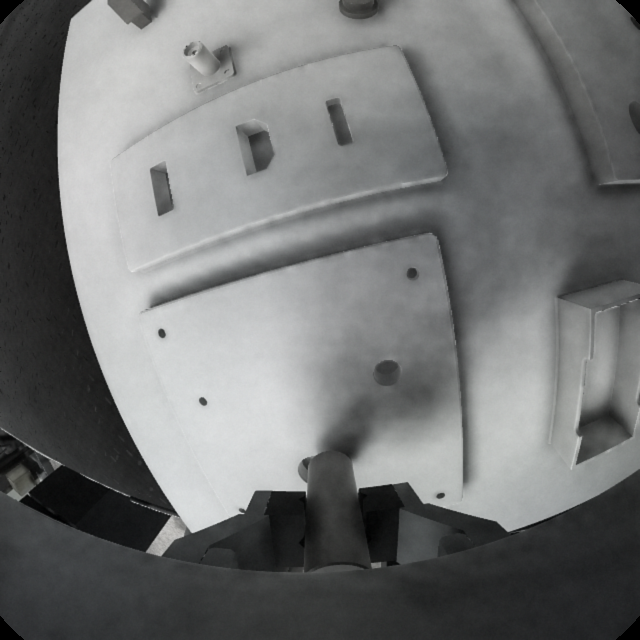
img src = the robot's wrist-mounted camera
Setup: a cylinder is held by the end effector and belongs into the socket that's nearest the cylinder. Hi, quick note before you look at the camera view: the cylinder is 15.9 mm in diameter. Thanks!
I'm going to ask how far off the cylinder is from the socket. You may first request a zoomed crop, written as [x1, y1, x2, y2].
[190, 380, 450, 640]
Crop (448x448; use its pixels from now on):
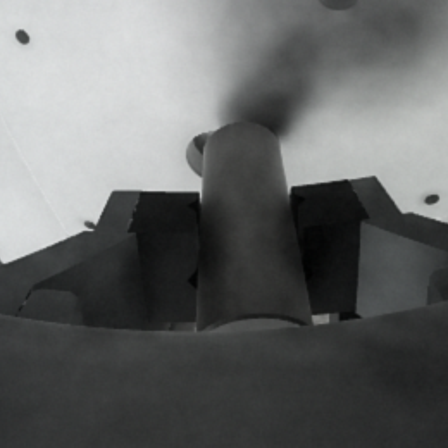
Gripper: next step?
Tilt the cylinder's back end 8° left and 8° away from the camera, pivoting on its leading end. Shift the cylinder 3.5 mm left and 8.6 mm away from the camera. Then guide it straight in.
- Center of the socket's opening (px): (223, 159)
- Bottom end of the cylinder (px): (241, 151)
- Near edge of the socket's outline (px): (229, 132)
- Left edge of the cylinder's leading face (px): (203, 147)
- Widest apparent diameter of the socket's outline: 76 px
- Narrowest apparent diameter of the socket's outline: 53 px
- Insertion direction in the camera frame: [0.15, -0.24, 0.96]
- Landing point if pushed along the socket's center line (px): (245, 135)
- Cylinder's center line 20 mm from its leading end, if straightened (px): (227, 222)
